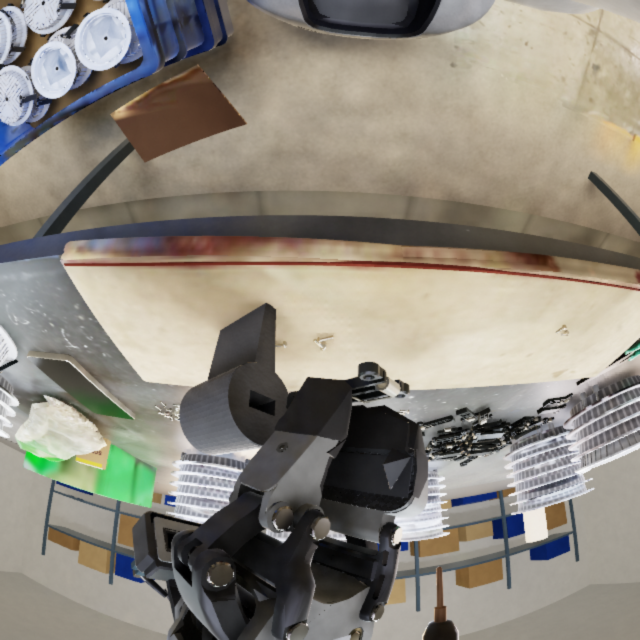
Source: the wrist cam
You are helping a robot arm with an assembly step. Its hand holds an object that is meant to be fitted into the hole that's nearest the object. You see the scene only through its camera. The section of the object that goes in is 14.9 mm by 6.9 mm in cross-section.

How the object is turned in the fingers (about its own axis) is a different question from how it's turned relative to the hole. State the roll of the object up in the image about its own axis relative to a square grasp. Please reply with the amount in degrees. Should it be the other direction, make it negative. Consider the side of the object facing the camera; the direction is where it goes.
-7
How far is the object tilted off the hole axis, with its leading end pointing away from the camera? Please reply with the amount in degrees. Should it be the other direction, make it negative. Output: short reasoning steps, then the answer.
If it were straight, the object would be seen about 51° from end-on
It's seen about 47° from end-on
Its rear end leans 51 - 47 = 4° closer to the camera, so its leading end points farther from the camera
Answer: +4
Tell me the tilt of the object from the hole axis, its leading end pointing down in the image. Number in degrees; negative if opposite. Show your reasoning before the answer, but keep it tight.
Leading end at [298, 405]
30 mm back along its center line: [353, 394]
If it were straight, that would be at [354, 387]
The difference has a component of 6.3 px down in the image
At about 2.51 px/mm, that's 6.3 / 2.51 = 2.5 mm
Its rear end leans asin(2.5 / 30) = 5° that way, so its leading end points up in the image
Answer: -5
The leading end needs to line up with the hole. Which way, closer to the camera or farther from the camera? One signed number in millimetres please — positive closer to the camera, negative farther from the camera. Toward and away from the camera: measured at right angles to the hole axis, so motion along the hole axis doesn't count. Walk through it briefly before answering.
Leading end at [298, 405], hole at [262, 403]
Gap along the axis ≈ 18.7 mm
Pushed straight in, it lands at [269, 413]
Its miss has a component of 3.4 px farther from the camera
Scale that way ≈ 1.45 px/mm
Offset = 3.4 / 1.45 = 2.3 mm
Answer: +2.3
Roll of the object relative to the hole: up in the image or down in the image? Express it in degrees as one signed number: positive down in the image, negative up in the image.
+1
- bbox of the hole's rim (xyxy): [248, 389, 275, 416]
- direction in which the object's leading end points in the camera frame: [-0.77, 0.30, 0.57]
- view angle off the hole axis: 45°
